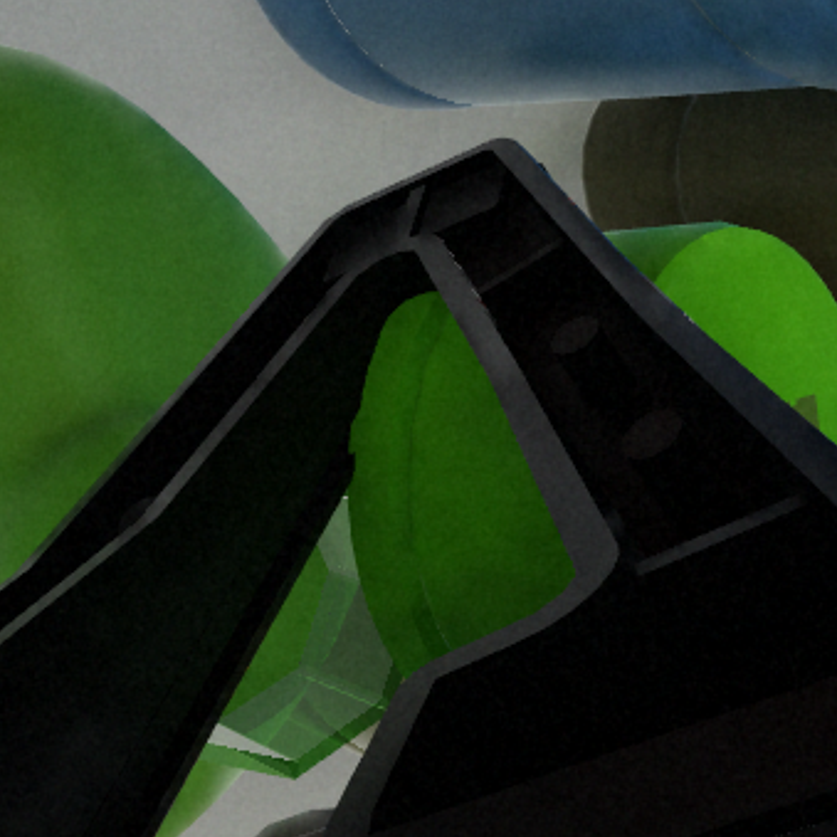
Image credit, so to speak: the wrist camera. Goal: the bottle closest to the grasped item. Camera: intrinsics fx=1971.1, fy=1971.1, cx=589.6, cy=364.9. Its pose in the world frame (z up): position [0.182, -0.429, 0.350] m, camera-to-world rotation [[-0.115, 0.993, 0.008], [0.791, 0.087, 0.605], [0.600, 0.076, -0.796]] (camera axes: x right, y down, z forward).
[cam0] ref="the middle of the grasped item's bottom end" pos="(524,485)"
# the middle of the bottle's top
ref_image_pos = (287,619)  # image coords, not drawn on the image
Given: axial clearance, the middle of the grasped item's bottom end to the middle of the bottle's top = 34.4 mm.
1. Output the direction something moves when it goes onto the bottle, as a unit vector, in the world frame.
[0.00, 0.00, -1.00]

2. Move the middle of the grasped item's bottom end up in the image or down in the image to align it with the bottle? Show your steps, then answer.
Leading end at (524,485), bottle at (287,619)
Gap along the axis ≈ 34.4 mm
Pushed straight on, it lands at (271,430)
Its miss has a component of 177.3 px up in the image
Scale that way ≈ 12.85 px/mm
Offset = 177.3 / 12.85 = 13.8 mm
Answer: down

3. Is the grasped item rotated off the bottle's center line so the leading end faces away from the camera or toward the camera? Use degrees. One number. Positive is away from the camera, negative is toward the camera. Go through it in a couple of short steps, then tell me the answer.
Leading end at (524,485)
10 mm back along its center line: (652,481)
If it were straight, that would be at (620,505)
The difference has a component of 28.9 px away from the camera
At about 12.89 px/mm, that's 28.9 / 12.89 = 2.2 mm
Its rear end leans asin(2.2 / 10) = 13° that way, so its leading end points toward the camera
Answer: -13

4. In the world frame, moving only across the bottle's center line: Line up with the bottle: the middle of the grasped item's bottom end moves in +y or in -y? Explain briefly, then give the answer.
Move down in the image ≈ 13.8 mm, along [0.98, -0.21, 0.00]
Move away from the camera ≈ 6.5 mm, along [0.21, 0.98, 0.00]
y: 13.8 × -0.21 + 6.5 × 0.98 = 3.5 mm
Answer: +y

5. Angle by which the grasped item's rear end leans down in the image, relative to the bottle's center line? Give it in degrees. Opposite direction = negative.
-12

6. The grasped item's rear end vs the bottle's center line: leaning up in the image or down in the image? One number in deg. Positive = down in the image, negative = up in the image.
-12

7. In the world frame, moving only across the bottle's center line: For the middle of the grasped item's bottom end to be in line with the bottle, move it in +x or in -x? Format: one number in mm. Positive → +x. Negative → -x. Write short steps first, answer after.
Move down in the image ≈ 13.8 mm, along [0.98, -0.21, 0.00]
Move away from the camera ≈ 6.5 mm, along [0.21, 0.98, 0.00]
x: 13.8 × 0.98 + 6.5 × 0.21 = 14.9 mm
Answer: 14.9

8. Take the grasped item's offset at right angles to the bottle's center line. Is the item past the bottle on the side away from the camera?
No

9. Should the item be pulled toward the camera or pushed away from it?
pushed

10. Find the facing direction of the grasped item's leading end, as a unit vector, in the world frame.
[0.15, -0.26, -0.95]

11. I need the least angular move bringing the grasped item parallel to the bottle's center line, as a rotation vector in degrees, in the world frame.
[15, 9, 0]
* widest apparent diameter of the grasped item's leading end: 510 px
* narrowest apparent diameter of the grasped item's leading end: 321 px
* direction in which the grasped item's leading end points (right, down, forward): [-0.80, 0.06, 0.60]
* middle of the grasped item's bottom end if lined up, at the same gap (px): (540,714)
